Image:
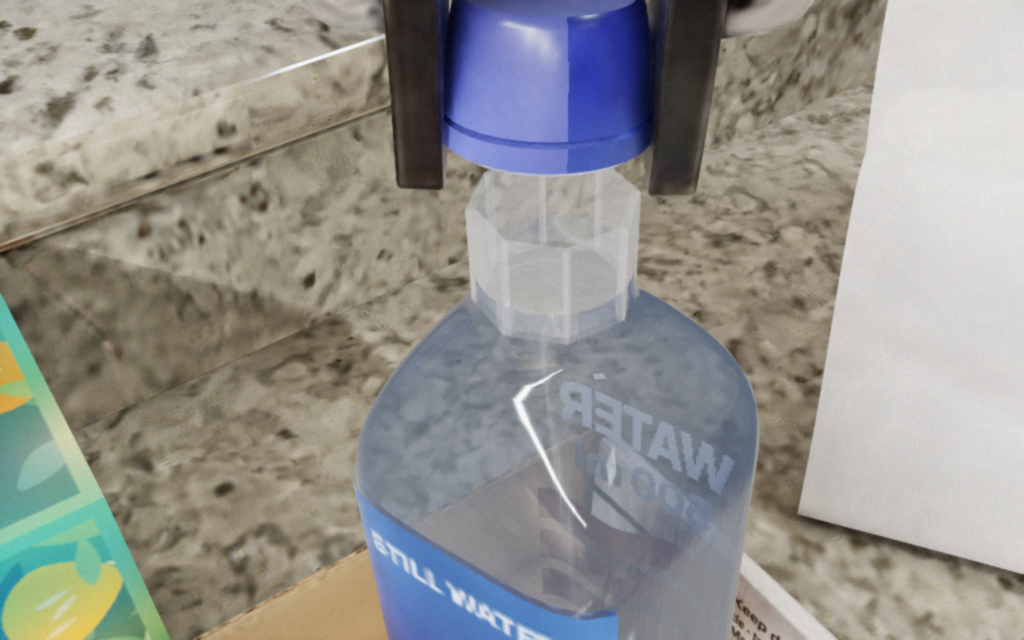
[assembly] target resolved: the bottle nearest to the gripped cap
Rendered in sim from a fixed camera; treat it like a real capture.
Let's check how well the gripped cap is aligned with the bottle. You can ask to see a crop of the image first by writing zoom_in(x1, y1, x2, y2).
zoom_in(270, 0, 730, 460)
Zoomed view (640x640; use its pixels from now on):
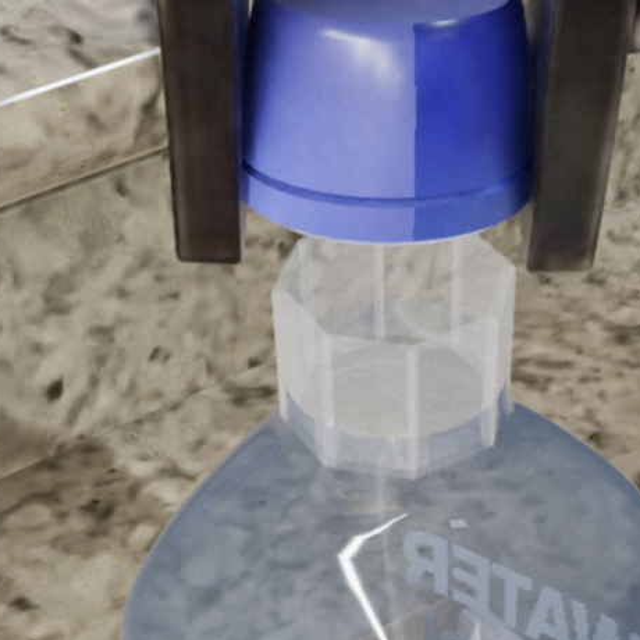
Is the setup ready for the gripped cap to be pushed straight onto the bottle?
Not yet. Tilt the gripped cap's top 10° toward the camera, pivoting on its lower end. Shift the gripped cap 0.1 cm right and 0.7 cm toward the camera. Then guide it straight on.
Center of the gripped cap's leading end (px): (383, 190)
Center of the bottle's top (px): (394, 279)
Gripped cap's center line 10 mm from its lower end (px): (385, 99)
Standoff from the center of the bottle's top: 0.7 cm
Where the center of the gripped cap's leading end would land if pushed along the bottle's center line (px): (384, 241)
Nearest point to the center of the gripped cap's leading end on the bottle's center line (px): (394, 227)
